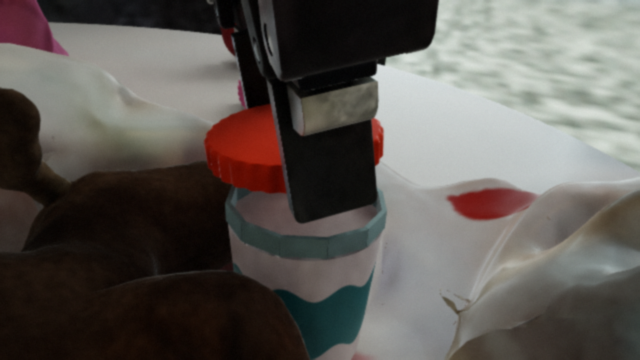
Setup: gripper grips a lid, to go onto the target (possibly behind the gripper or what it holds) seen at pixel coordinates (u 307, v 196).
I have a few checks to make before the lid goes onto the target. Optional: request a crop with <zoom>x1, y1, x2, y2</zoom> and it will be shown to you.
<zoom>160, 0, 500, 340</zoom>
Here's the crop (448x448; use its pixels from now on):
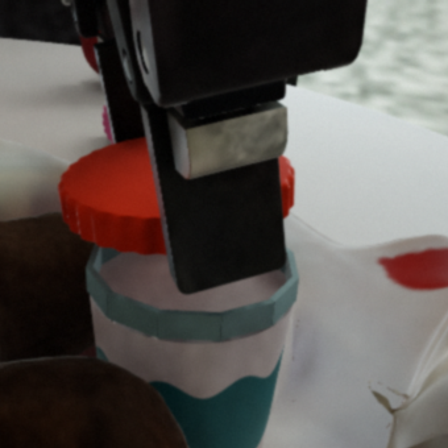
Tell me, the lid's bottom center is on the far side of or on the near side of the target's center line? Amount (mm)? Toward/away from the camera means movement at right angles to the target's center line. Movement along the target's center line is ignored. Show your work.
Bottom at (178, 201), target at (193, 259)
Gap along the axis ≈ 8.7 mm
Pushed straight on, it lands at (177, 236)
Its miss has a component of 22.2 px to the far side
Scale that way ≈ 2.0 px/mm
Offset = 22.2 / 2.0 = 11.1 mm
Answer: far side, 11.1 mm
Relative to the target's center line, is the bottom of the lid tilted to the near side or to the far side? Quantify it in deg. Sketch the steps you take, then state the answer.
If it were straight, the lid would be seen about 67° from end-on
It's seen about 66° from end-on
Its rear end leans 67 - 66 = 1° to the near side, so its bottom points to the far side
Answer: far side, 1°
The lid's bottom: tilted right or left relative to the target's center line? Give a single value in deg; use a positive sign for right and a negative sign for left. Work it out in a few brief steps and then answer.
Bottom at (178, 201)
10 mm back along its center line: (175, 159)
If it were straight, that would be at (180, 159)
The difference has a component of 4.4 px left
At about 4.57 px/mm, that's 4.4 / 4.57 = 1.0 mm
Its rear end leans asin(1.0 / 10) = 6° that way, so its bottom points right
Answer: 6
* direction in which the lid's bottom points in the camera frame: [0.04, 0.89, 0.46]
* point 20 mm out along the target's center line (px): (197, 172)
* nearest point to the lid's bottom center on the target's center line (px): (195, 222)
